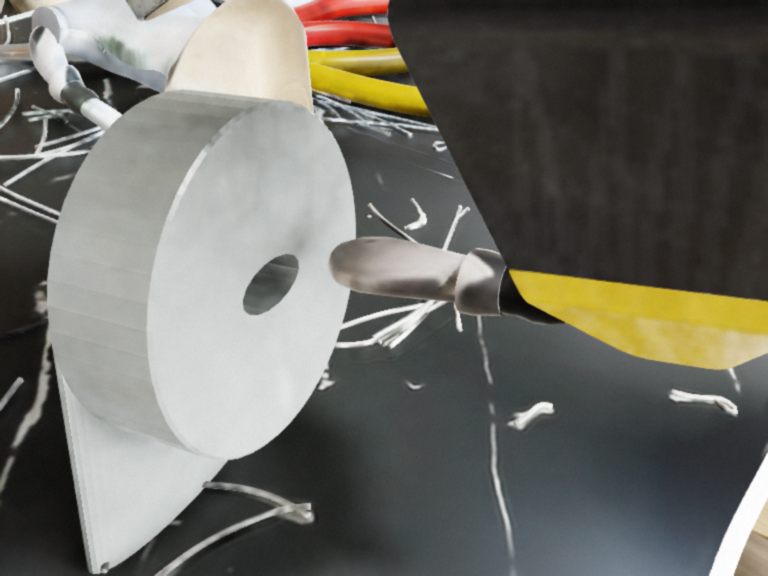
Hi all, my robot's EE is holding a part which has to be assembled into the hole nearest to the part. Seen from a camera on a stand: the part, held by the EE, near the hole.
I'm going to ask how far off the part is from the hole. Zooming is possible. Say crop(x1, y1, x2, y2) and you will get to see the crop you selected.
crop(110, 80, 530, 500)
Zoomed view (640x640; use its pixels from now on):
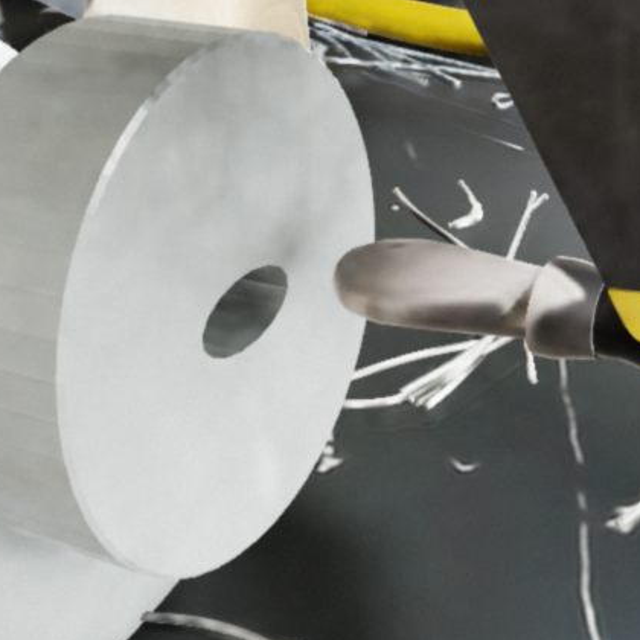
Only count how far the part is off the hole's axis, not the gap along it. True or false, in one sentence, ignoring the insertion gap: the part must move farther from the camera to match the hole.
False, it must not move farther from the camera.
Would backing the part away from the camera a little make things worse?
Yes
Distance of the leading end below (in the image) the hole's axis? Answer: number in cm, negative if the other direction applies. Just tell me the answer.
-0.73
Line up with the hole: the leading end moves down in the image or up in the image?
Down
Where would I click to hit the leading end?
[340, 269]
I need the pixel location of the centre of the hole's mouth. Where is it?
[247, 311]
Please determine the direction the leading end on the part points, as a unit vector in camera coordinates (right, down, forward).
[-0.90, -0.17, 0.41]
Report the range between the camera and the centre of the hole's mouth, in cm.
15.9 cm
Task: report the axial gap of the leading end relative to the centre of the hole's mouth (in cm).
0.79 cm
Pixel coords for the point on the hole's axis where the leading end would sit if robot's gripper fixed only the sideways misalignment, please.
[303, 323]
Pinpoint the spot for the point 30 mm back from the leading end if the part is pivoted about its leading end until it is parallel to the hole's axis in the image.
[568, 314]
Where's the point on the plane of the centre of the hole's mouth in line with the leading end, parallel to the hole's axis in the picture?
[285, 259]
